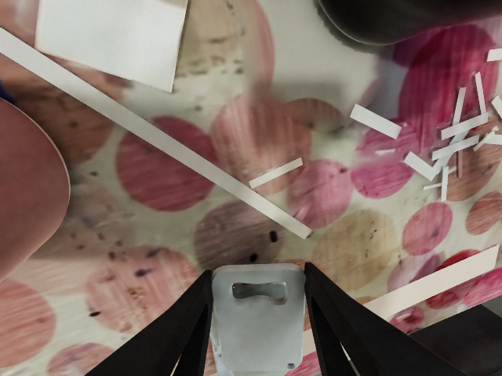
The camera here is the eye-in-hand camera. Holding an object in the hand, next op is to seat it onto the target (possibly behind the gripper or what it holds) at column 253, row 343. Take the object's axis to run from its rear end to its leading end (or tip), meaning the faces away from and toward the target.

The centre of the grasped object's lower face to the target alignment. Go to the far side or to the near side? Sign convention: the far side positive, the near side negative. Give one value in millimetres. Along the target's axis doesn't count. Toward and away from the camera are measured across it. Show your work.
Leading end at (260, 319), target at (253, 343)
Gap along the axis ≈ 9.0 mm
Pushed straight on, it lands at (255, 305)
Its miss has a component of 34.7 px to the near side
Scale that way ≈ 1.19 px/mm
Offset = 34.7 / 1.19 = 29.2 mm
So: 29.2
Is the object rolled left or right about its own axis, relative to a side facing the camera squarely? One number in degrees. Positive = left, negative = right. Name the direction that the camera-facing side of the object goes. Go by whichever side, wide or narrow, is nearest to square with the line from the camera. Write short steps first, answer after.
Across its leading end, its midline runs from (217, 320) to (302, 317)
Square to the camera, that would run from (217, 319) to (302, 318)
So it's rolled about 1° left
So: 1
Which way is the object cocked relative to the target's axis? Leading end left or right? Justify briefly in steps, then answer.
Leading end at (260, 319)
10 mm back along its center line: (260, 337)
If it were straight, that would be at (265, 336)
The difference has a component of 5.1 px left
At about 2.05 px/mm, that's 5.1 / 2.05 = 2.5 mm
Its rear end leans asin(2.5 / 10) = 14° that way, so its leading end points right
So: right
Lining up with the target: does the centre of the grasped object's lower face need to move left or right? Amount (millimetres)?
7.4 mm left
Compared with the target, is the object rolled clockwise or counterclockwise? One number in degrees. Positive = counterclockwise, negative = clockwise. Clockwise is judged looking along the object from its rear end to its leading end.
-2
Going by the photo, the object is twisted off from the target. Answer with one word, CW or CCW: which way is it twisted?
CW
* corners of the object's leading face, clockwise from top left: (209, 264), (305, 260), (300, 363), (224, 364)
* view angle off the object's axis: 52°
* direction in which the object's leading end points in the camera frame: [0.01, -0.37, 0.93]
